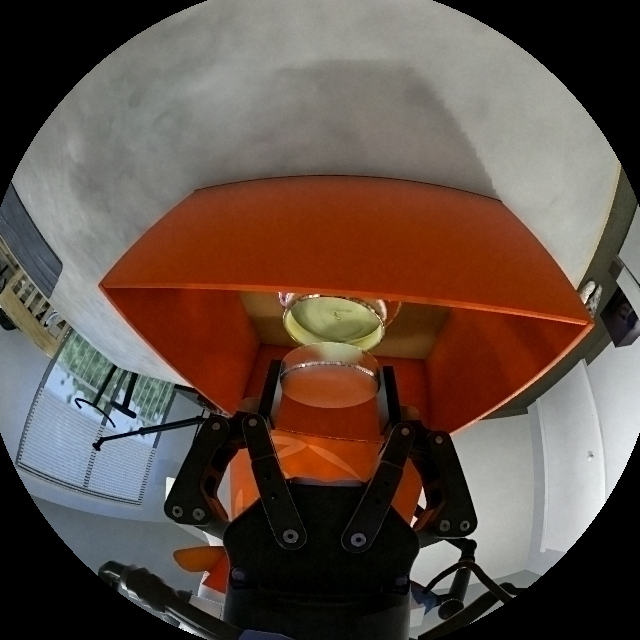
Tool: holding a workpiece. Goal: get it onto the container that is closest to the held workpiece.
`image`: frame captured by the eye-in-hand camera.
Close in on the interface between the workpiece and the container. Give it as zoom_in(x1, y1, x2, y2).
zoom_in(230, 250, 410, 430)
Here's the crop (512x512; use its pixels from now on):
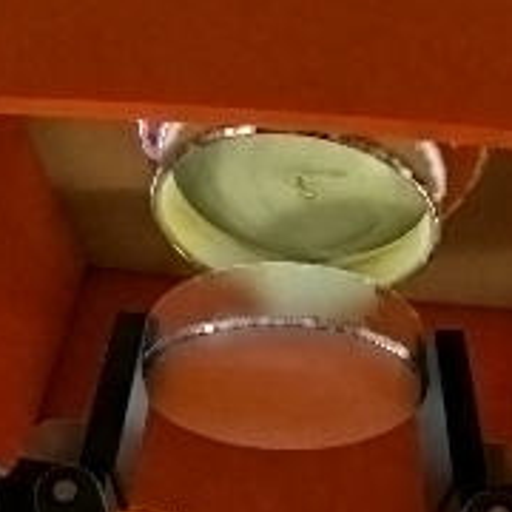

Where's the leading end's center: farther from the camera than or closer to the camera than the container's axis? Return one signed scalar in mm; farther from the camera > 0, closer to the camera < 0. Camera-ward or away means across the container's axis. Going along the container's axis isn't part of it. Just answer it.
+29.5

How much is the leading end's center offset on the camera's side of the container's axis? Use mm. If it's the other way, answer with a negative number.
-29.5

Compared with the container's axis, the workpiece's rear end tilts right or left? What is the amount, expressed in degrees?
right, 6°

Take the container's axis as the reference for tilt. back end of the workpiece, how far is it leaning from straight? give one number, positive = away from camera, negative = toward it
-5°

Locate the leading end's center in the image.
(284, 345)

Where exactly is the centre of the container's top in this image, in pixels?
(293, 231)

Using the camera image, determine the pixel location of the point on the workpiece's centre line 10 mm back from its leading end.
(283, 384)

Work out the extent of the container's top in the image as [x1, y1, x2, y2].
[149, 127, 439, 306]

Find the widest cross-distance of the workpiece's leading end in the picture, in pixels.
280 px

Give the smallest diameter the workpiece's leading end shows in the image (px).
143 px

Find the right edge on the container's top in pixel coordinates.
(437, 253)

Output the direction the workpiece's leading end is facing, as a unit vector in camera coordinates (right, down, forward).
[0.05, -0.73, 0.68]

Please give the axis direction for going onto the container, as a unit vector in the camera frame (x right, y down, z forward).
[0.16, -0.77, 0.61]

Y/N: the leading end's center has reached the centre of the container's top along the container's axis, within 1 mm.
no

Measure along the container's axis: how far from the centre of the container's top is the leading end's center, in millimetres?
10.8 mm

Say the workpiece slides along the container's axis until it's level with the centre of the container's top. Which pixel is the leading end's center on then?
(291, 305)

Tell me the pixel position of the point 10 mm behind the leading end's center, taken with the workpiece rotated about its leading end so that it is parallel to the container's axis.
(278, 385)
